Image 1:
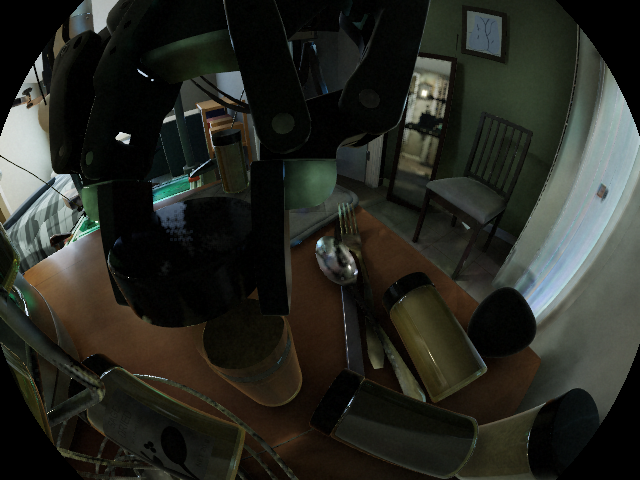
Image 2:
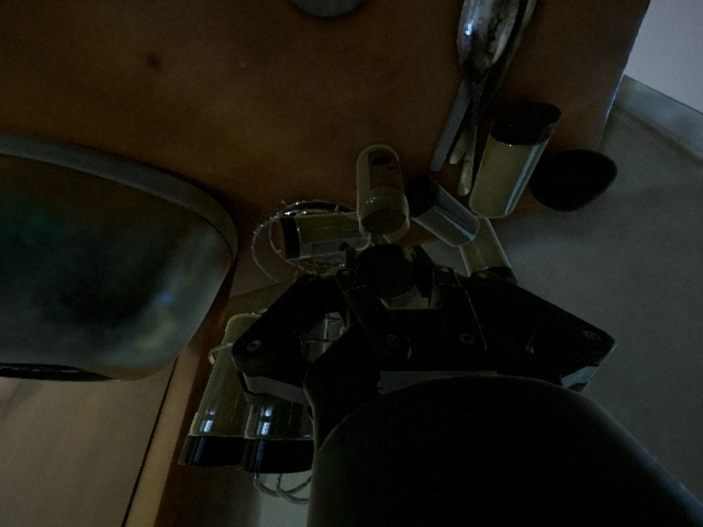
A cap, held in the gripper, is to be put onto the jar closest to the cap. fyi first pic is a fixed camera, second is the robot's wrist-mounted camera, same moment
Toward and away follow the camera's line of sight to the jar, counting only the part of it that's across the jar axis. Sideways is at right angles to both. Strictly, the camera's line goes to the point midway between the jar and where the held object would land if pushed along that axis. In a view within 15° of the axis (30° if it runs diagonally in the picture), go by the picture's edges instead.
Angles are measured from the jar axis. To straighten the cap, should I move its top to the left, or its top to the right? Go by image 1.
Top to the left
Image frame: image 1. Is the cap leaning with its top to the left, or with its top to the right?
Top to the right
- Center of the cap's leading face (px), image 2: x=384, y=266
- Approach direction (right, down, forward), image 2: [0.00, -0.82, 0.57]
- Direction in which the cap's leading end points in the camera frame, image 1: [-0.01, 0.86, 0.52]
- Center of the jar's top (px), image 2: x=383, y=219
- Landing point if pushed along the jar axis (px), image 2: x=379, y=221
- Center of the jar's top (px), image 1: x=241, y=332
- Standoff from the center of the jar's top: 45.0 mm
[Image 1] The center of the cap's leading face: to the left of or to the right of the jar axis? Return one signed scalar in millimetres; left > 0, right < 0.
+3.5
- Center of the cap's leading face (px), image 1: x=193, y=268
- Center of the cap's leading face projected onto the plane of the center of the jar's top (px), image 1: x=235, y=337
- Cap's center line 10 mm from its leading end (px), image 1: x=183, y=238
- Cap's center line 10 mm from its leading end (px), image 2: x=385, y=276
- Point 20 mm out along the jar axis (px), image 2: x=385, y=238
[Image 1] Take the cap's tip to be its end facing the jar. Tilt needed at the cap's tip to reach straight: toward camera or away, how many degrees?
Away, 8°
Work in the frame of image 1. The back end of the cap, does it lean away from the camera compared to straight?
Yes
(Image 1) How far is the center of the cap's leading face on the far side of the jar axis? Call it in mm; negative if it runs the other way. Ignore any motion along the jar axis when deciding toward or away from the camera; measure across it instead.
-0.4
